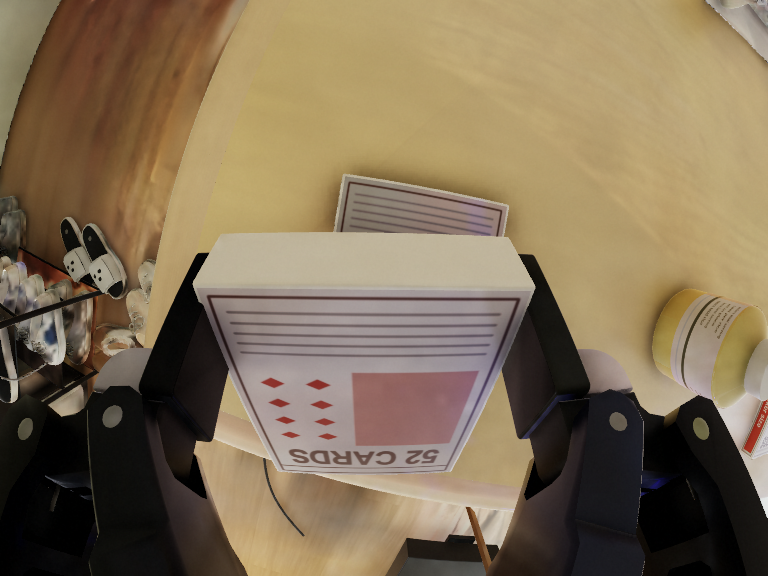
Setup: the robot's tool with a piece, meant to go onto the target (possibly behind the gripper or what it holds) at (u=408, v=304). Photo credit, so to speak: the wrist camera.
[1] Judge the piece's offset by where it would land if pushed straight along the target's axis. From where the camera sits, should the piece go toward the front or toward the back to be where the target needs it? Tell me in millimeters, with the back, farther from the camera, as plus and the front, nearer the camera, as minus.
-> -7.6 mm

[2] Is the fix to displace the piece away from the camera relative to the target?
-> No

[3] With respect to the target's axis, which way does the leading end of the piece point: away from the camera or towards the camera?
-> Towards

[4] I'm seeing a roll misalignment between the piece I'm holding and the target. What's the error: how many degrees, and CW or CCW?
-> 8° CCW

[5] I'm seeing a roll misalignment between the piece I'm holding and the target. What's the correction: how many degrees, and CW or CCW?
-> 8° CW

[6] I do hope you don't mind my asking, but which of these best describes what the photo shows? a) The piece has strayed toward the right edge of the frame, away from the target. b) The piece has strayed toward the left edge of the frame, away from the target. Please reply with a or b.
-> b

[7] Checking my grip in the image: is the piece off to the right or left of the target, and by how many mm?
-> Left, 17.7 mm

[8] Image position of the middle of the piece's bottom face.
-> (363, 363)

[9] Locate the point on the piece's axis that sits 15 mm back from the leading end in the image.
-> (363, 407)

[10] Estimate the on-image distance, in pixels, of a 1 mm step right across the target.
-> 2.6

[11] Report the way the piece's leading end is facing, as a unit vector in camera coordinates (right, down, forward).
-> [-0.03, -0.64, 0.77]

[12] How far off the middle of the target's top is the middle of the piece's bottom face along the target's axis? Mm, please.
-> Can't tell exactly when looking along the axis: roughly 27 to 41 mm. A look from the side would settle it.

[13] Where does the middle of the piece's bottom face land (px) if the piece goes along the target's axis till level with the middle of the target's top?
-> (366, 329)
